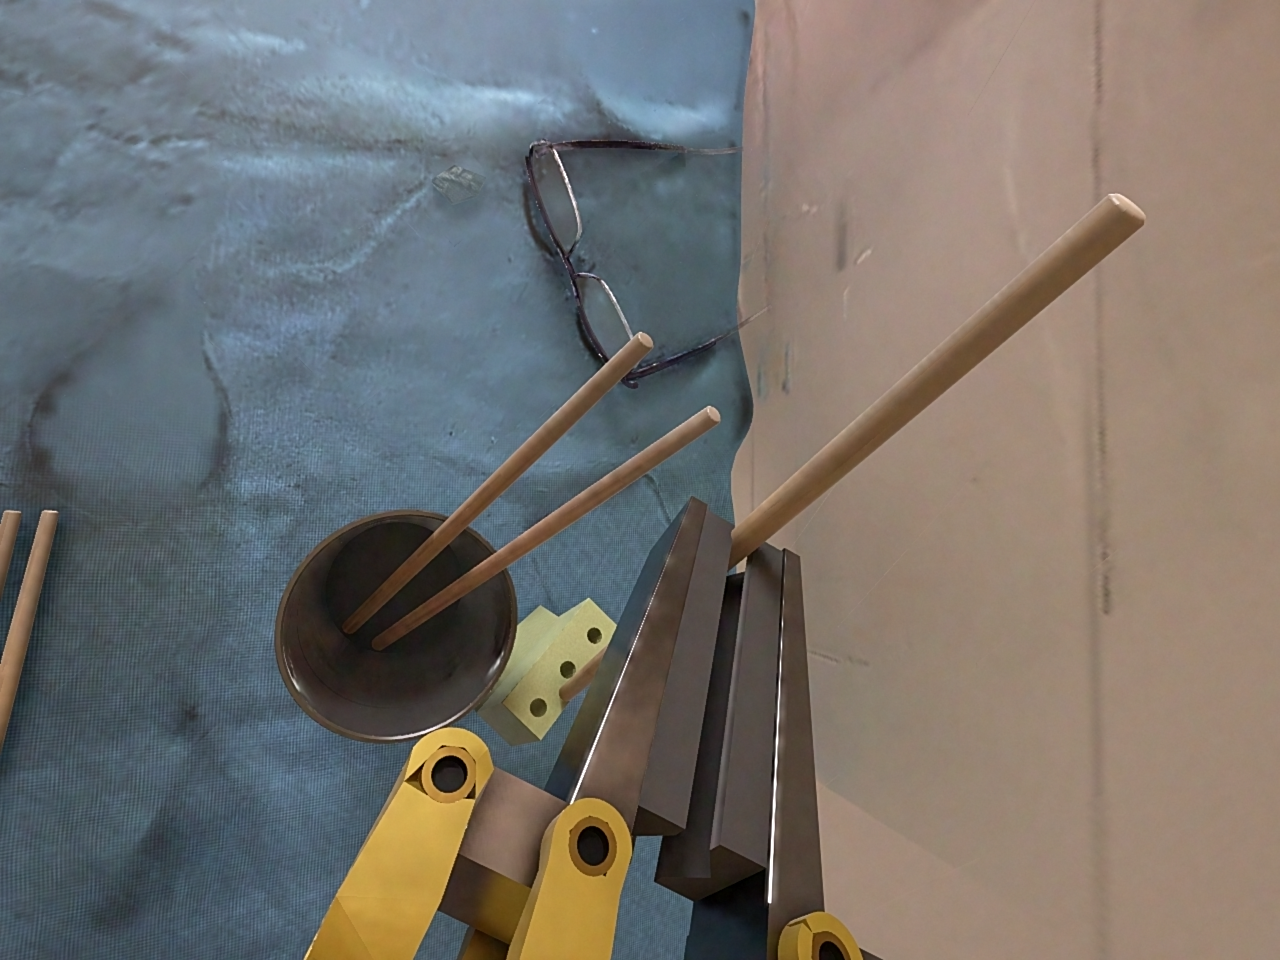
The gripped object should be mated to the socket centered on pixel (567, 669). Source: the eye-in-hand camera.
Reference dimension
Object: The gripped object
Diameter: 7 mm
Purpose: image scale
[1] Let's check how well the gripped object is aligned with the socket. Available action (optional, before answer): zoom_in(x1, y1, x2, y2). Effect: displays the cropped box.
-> zoom_in(520, 630, 620, 730)
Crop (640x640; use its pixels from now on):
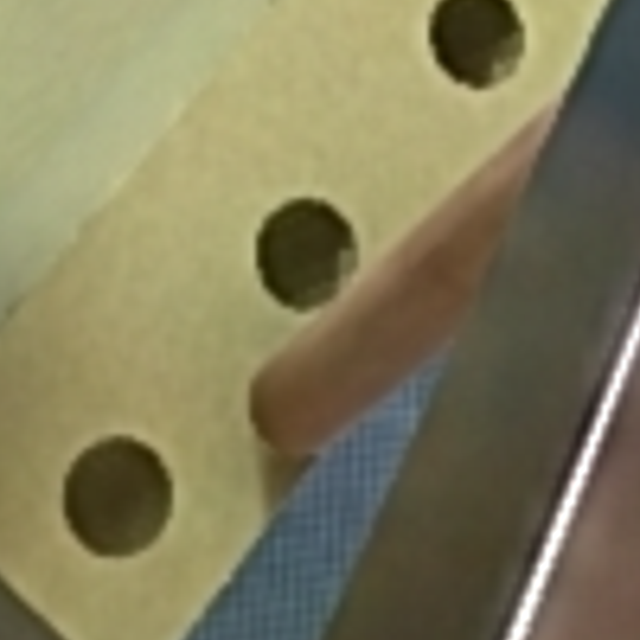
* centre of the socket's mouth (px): x=307, y=254
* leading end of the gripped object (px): x=296, y=404
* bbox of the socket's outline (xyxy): [255, 197, 357, 312]
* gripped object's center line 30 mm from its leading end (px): x=431, y=287
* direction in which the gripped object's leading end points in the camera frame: [-0.37, 0.52, 0.77]
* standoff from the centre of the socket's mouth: 1.7 mm
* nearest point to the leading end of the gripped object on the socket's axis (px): x=316, y=250
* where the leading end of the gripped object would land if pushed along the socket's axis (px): x=286, y=408
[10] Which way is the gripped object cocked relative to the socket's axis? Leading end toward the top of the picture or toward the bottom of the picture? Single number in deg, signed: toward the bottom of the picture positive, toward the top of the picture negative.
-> 7.5
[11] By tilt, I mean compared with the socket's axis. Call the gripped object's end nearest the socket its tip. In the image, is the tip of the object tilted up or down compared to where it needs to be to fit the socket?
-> down
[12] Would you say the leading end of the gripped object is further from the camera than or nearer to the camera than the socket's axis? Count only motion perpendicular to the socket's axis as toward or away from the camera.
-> nearer
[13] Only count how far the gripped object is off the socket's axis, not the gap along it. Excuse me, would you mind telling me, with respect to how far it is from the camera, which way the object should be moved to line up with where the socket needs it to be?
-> Farther from the camera
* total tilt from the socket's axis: 8.7°
